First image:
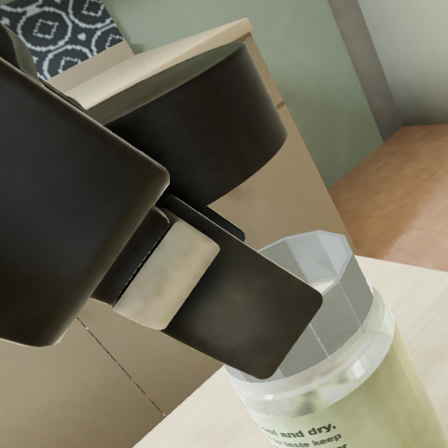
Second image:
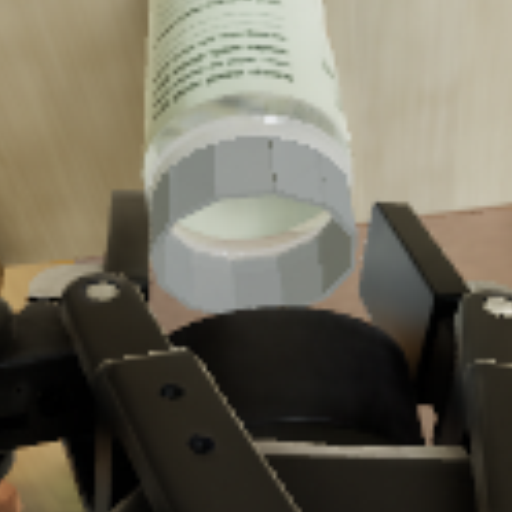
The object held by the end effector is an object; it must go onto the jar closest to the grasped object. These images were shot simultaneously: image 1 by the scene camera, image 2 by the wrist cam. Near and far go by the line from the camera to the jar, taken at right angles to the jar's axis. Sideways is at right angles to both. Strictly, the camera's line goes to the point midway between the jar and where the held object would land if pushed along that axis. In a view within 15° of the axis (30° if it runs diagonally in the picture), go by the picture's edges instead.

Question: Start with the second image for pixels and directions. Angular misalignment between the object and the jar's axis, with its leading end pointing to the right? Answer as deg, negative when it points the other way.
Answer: -0.3

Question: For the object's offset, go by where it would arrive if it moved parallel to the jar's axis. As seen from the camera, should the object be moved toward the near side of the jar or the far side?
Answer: far

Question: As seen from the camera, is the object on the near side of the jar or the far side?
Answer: near
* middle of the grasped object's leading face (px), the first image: x=187, y=181
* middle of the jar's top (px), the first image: x=272, y=279
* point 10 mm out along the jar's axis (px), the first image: x=253, y=247
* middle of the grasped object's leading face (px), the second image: x=267, y=384
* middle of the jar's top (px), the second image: x=254, y=260
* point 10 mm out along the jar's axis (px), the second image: x=258, y=300
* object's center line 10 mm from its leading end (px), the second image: x=272, y=437
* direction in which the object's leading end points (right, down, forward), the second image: [0.00, -0.73, 0.68]
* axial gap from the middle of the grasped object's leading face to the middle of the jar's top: 31.5 mm
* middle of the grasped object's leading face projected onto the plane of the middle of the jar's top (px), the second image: x=254, y=244
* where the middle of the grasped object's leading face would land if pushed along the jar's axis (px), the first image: x=256, y=292
